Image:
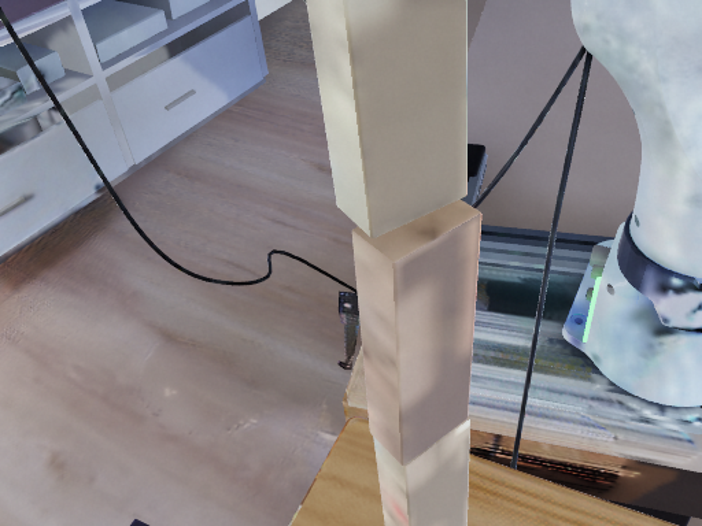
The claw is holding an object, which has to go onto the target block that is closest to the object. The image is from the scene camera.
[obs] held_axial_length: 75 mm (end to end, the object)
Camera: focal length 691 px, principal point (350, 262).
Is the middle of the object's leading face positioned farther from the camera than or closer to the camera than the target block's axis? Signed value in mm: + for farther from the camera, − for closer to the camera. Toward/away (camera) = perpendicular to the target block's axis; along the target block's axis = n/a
+4
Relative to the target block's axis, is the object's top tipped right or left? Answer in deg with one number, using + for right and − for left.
-1
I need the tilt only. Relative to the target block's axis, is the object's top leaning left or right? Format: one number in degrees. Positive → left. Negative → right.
+1
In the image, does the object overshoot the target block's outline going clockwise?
Yes.
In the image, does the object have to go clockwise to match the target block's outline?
No.
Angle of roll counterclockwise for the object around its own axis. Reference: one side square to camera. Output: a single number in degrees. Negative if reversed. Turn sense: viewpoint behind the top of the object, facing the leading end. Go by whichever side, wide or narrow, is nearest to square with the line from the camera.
+32
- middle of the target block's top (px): (416, 220)
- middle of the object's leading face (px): (401, 201)
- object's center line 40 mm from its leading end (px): (390, 23)
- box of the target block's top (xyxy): [349, 182, 483, 263]
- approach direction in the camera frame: [0.08, 0.75, 0.66]
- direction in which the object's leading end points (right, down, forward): [0.10, 0.75, 0.65]
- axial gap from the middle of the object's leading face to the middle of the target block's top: 2 mm
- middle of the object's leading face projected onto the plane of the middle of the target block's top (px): (402, 209)
